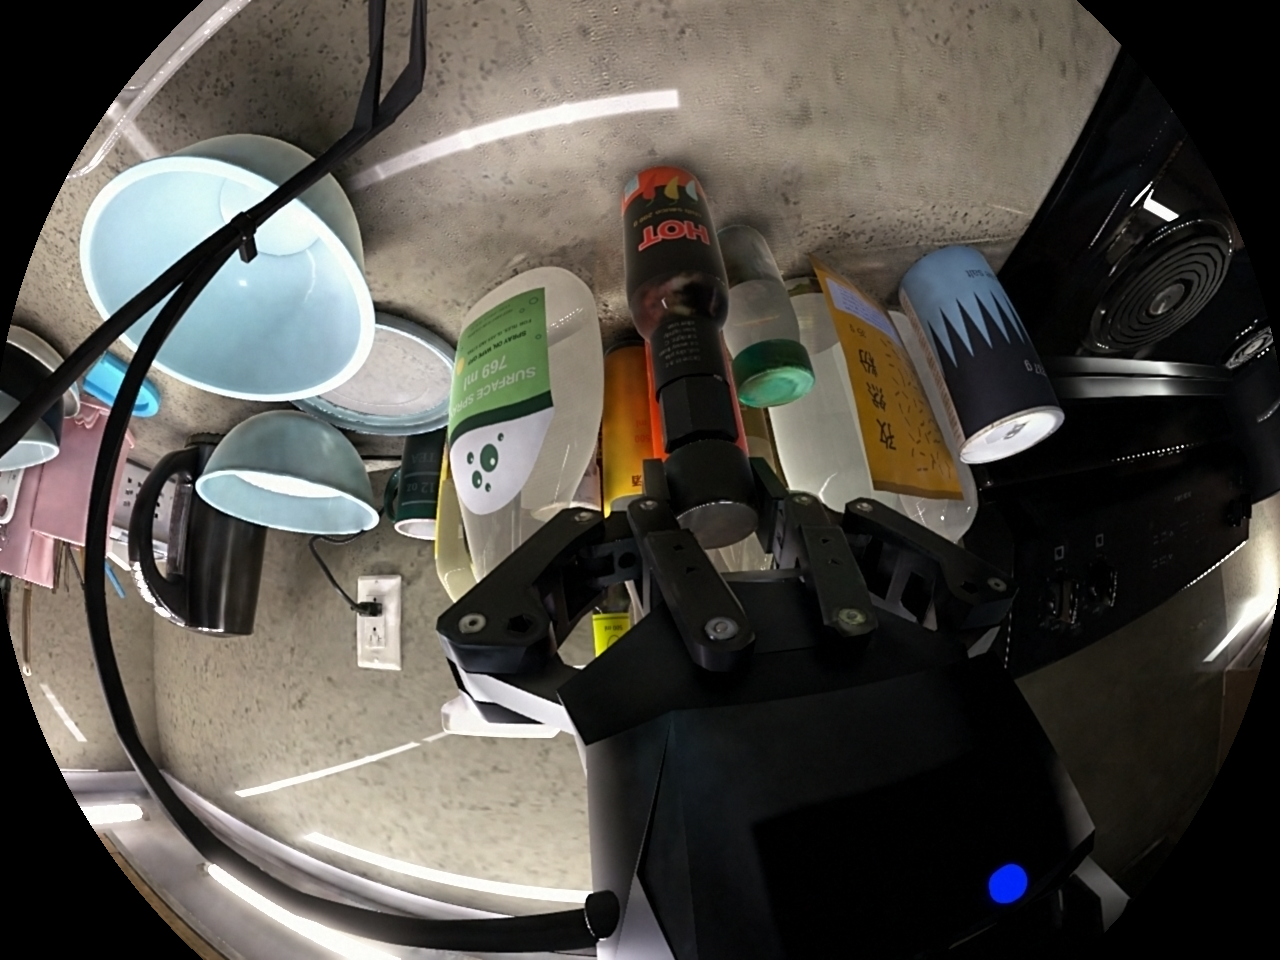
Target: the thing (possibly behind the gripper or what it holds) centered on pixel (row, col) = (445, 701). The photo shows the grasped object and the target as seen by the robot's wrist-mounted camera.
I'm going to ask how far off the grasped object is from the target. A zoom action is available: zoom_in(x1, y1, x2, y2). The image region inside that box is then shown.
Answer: zoom_in(620, 420, 780, 580)
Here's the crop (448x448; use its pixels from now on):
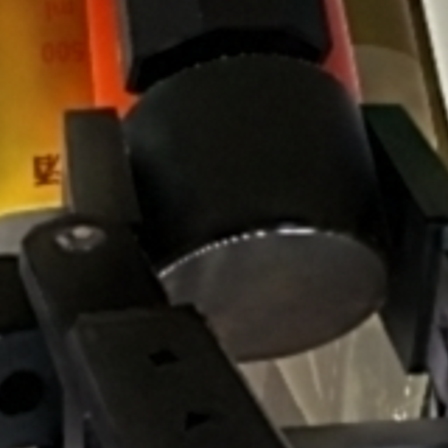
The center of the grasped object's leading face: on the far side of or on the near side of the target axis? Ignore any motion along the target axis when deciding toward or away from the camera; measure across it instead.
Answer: Far side
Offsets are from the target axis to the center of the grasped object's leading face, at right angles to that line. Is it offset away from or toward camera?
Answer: Away
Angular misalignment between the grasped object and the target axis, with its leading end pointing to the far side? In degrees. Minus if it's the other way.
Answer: 18
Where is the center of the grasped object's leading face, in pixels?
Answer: (236, 139)
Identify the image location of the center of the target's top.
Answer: (227, 70)
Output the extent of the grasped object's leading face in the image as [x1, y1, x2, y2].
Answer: [111, 53, 360, 214]
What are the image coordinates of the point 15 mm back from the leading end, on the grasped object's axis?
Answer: (253, 231)
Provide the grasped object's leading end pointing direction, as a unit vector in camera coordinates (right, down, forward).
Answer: [-0.06, -0.79, 0.61]
